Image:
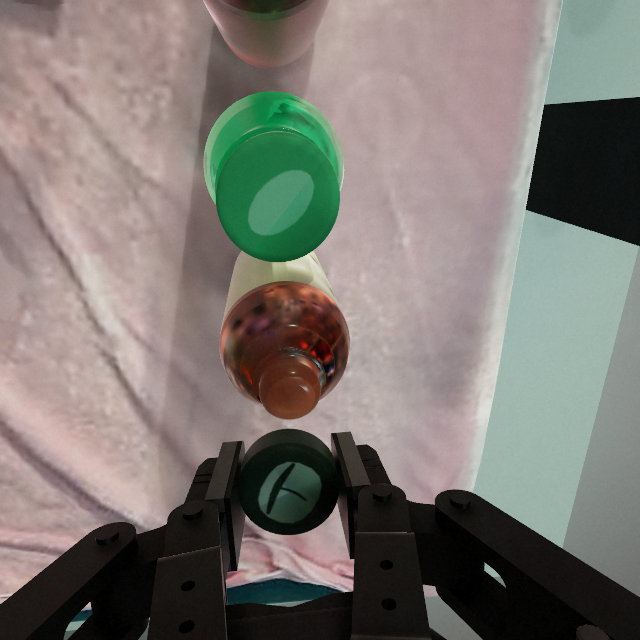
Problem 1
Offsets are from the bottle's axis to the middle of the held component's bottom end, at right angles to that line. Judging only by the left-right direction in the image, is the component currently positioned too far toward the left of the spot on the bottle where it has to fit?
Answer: Yes

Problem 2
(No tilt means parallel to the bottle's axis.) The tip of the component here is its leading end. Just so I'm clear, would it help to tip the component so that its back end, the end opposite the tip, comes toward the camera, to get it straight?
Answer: No

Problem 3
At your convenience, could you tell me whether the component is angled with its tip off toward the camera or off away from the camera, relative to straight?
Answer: Away

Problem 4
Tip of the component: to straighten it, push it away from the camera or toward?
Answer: Toward

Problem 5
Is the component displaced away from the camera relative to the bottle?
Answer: Yes

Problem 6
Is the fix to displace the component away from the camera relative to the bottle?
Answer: No

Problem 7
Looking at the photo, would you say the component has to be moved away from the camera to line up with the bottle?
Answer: No
